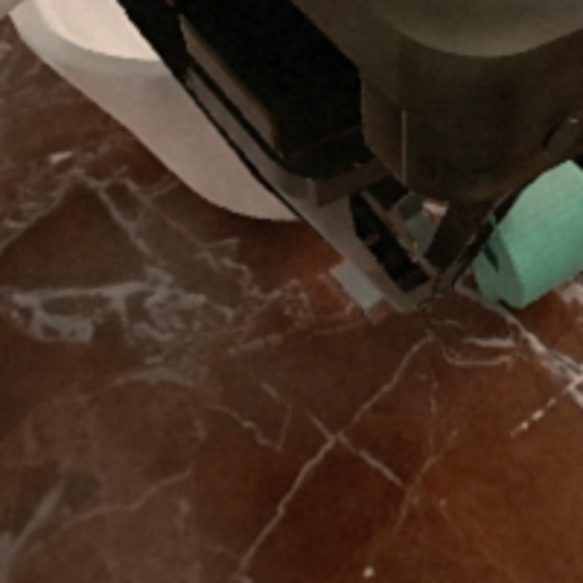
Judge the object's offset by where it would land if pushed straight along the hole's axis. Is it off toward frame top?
Yes
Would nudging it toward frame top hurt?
Yes
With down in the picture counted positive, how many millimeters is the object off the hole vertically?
-5 mm
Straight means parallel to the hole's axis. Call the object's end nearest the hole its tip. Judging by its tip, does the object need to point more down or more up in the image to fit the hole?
down
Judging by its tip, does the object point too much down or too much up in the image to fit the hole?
up
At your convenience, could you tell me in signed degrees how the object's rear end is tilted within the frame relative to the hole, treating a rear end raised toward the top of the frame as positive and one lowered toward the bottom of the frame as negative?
-7.5°
